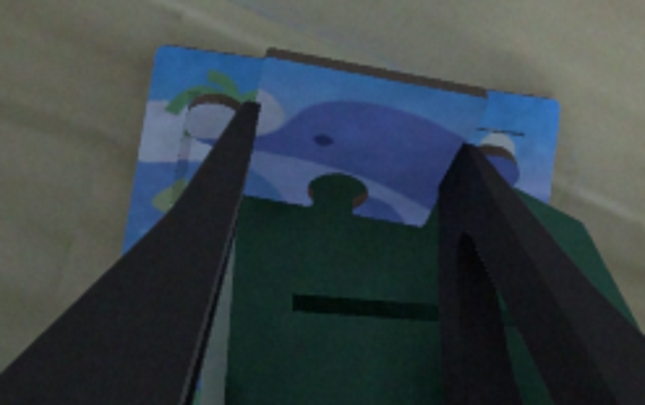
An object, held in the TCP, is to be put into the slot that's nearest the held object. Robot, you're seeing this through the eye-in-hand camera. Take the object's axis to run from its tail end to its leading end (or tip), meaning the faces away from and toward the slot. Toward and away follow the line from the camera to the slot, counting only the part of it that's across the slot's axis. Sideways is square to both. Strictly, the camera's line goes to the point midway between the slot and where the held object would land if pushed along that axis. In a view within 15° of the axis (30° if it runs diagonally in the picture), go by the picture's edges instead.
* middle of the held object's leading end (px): (331, 204)
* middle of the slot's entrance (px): (448, 313)
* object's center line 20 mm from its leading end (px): (352, 144)
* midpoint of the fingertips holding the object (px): (353, 143)
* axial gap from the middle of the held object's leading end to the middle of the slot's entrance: 11 mm
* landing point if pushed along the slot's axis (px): (319, 236)
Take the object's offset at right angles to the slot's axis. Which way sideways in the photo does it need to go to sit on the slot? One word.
right
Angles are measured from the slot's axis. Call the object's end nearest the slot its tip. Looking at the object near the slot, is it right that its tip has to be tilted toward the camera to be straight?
Yes
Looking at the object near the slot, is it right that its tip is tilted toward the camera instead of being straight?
No
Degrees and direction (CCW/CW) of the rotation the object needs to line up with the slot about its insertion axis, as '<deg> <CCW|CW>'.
6 CCW
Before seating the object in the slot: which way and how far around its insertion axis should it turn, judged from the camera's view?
counterclockwise 6°
